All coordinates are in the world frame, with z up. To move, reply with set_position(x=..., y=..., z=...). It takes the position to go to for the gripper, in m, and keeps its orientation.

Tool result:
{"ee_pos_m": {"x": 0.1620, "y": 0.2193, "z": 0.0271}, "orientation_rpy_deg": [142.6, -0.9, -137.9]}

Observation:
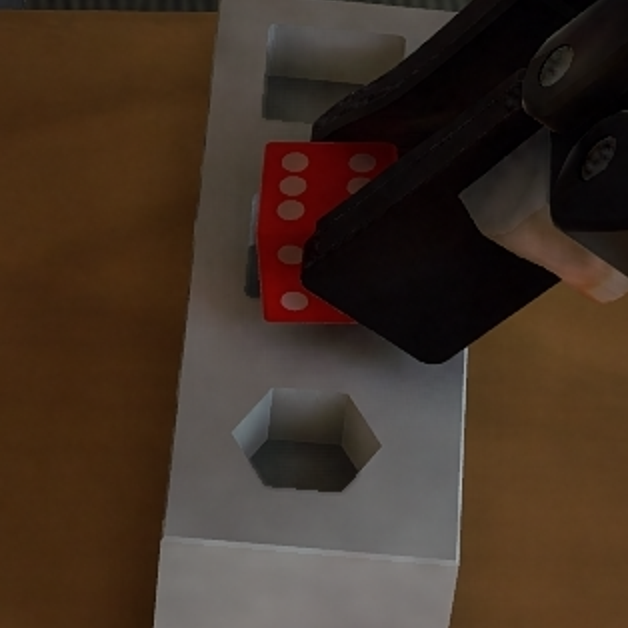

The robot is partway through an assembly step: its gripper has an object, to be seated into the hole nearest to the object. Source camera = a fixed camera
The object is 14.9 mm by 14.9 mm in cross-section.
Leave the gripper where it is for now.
set_position(x=0.1620, y=0.2193, z=0.0271)
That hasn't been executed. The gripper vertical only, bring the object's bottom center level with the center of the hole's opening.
set_position(x=0.1620, y=0.2193, z=0.0235)
